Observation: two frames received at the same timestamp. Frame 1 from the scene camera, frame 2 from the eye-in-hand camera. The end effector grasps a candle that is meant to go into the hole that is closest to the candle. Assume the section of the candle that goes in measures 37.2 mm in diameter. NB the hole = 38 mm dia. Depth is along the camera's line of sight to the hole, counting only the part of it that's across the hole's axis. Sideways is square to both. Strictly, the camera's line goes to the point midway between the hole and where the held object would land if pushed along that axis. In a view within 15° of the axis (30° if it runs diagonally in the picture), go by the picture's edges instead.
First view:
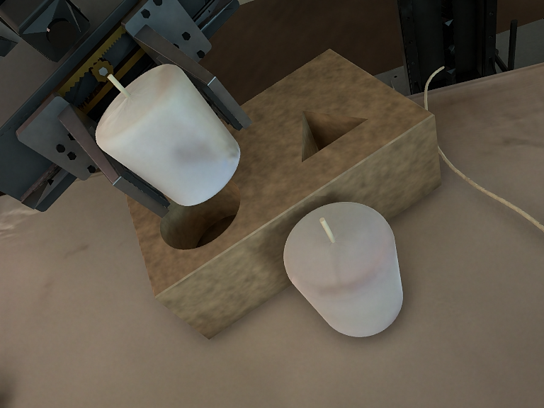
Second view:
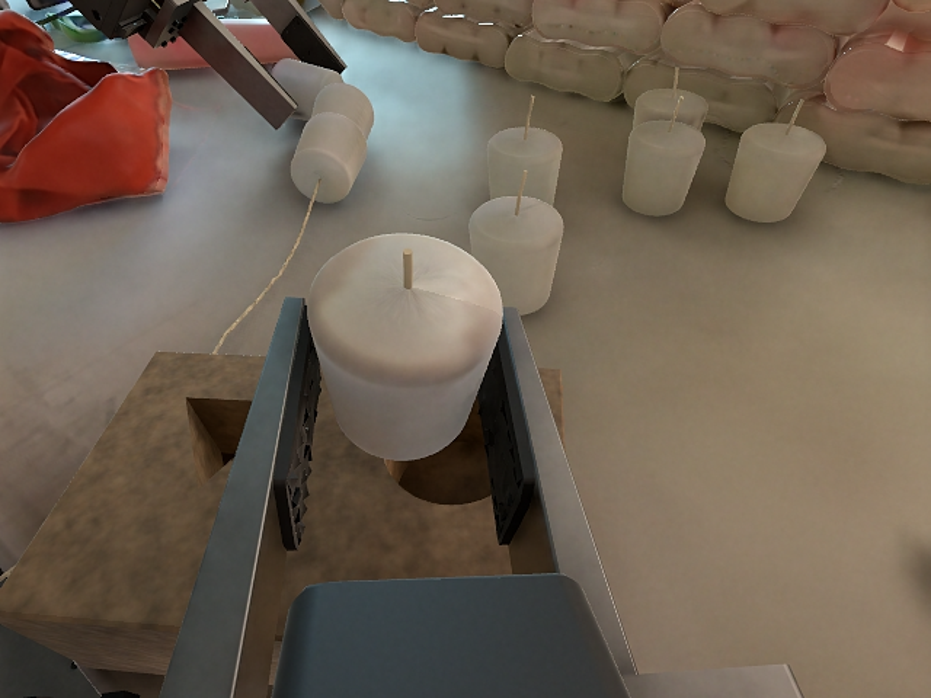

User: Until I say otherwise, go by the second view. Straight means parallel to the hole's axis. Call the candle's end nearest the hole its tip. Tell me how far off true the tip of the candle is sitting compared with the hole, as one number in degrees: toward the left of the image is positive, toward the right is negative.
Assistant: 7°
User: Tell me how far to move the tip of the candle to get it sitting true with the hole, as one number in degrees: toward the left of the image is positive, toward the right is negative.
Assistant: -7°
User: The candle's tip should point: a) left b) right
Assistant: b
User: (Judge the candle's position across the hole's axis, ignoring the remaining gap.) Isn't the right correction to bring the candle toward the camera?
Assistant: Yes
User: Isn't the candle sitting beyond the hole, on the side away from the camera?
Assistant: Yes
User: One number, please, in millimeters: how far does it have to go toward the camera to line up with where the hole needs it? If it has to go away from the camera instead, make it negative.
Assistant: +3 mm
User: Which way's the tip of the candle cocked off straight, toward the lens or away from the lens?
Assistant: Away
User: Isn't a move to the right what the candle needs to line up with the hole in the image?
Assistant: Yes
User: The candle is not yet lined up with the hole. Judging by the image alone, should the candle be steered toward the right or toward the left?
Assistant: Toward the right
